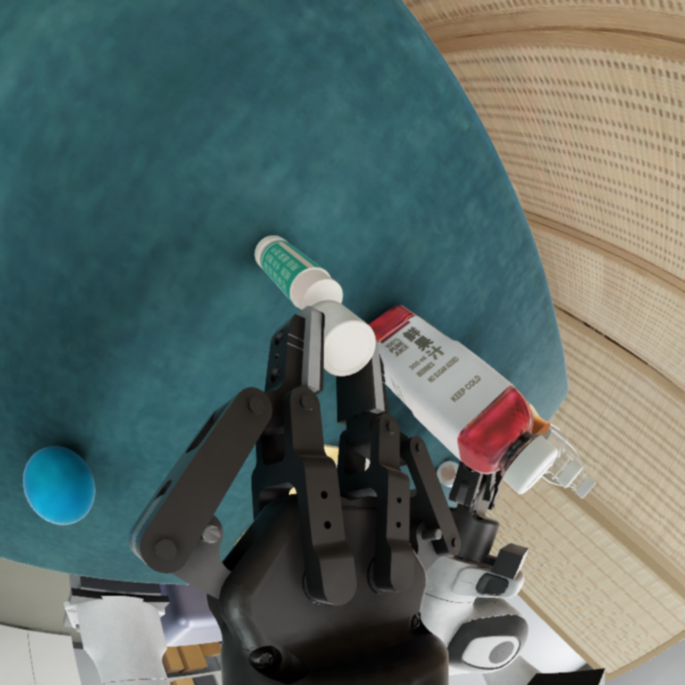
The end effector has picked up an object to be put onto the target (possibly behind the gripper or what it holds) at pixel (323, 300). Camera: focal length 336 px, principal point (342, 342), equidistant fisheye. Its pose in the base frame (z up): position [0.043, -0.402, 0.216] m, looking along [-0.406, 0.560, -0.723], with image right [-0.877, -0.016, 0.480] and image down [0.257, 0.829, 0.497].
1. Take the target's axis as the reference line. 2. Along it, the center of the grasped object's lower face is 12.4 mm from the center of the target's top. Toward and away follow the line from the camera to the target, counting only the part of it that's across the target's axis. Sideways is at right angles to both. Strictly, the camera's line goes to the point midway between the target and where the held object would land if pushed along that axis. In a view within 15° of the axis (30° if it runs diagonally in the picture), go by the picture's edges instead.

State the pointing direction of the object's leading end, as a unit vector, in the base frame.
[-0.07, 0.11, -0.99]

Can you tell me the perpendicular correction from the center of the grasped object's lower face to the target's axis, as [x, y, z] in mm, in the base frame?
[-5.3, -6.3, 0.0]

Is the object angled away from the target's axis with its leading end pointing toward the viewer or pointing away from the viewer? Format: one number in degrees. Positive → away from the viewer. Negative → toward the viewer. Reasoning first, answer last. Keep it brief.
Leading end at (325, 325)
20 mm back along its center line: (343, 343)
If it were straight, that would be at (346, 347)
The difference has a component of 4.5 px toward the viewer
At about 1.71 px/mm, that's 4.5 / 1.71 = 2.6 mm
Its back end leans asin(2.6 / 20) = 7° that way, so its leading end points away from the viewer
Final answer: 7

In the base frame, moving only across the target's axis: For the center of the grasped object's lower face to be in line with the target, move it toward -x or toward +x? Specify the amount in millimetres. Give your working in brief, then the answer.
Move toward the bottom of the picture ≈ -8.1 mm, along [0.79, 0.62, 0.00]
Move away from the viewer ≈ -1.7 mm, along [-0.62, 0.79, 0.00]
x: -8.1 × 0.79 + -1.7 × -0.62 = -5.3 mm
Final answer: -x, 5.3 mm
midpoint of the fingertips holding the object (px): (330, 344)
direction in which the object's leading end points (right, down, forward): [-0.42, -0.42, 0.81]
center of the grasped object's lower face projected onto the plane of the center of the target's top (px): (313, 313)
